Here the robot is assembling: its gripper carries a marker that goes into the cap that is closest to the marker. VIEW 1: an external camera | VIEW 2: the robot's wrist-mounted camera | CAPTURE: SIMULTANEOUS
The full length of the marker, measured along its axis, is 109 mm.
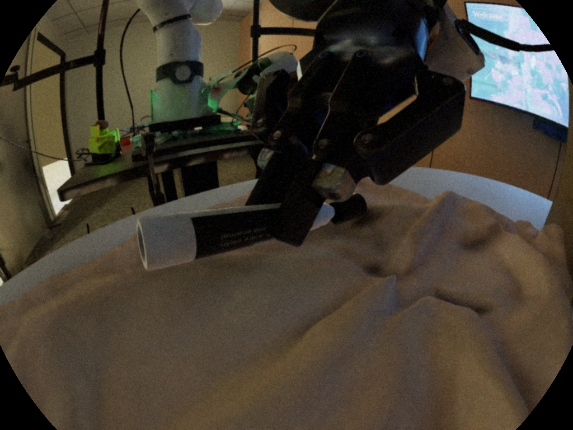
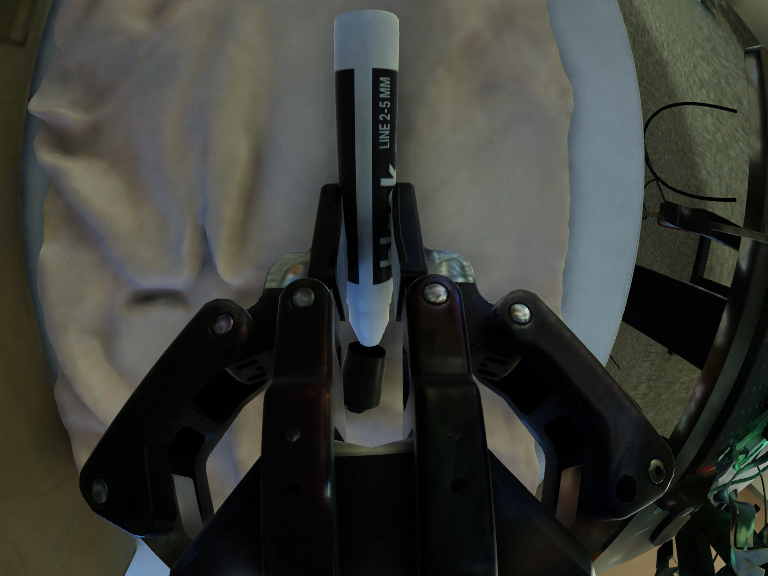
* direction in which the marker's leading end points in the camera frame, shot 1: [0.68, -0.10, 0.72]
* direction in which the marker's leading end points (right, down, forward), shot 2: [-0.01, 0.87, 0.50]
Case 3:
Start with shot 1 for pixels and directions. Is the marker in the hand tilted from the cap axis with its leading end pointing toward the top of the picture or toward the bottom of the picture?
down
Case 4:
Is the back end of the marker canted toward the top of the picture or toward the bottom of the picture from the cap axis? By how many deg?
up, 5°
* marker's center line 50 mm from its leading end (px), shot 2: (367, 211)
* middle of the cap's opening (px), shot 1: (335, 213)
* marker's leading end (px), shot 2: (369, 339)
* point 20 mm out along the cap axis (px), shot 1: (312, 221)
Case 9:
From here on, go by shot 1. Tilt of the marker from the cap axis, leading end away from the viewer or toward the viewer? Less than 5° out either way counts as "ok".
away
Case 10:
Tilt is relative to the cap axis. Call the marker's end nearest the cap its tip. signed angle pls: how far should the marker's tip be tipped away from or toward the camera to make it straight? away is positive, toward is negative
-18°
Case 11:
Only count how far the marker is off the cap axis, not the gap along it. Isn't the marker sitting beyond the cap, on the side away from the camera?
No
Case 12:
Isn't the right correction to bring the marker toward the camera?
No
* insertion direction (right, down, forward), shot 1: [0.83, -0.25, 0.49]
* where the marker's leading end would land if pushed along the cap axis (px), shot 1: (335, 209)
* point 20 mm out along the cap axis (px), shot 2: (376, 302)
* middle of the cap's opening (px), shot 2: (367, 349)
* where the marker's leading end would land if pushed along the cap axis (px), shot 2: (367, 352)
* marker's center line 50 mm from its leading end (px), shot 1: (272, 221)
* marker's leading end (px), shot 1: (329, 211)
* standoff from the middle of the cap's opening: 5.5 mm
